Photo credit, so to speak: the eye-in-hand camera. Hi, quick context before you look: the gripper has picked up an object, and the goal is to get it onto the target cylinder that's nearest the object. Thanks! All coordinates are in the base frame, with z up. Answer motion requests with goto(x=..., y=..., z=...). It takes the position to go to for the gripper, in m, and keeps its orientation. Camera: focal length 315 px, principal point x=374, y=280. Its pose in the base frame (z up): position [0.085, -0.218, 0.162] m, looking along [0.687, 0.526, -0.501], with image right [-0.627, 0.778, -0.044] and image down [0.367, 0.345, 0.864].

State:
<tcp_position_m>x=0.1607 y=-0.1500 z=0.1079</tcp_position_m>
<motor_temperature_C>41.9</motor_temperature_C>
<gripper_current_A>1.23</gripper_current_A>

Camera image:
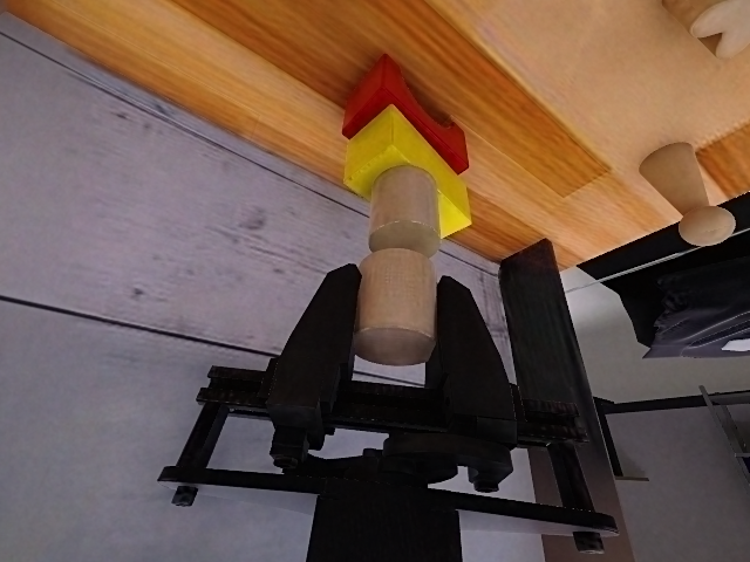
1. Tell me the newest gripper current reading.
1.23 A
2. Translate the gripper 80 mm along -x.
goto(x=0.0807, y=-0.1500, z=0.1079)
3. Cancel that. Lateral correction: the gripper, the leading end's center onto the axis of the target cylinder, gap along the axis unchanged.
goto(x=0.1589, y=-0.1479, z=0.1079)
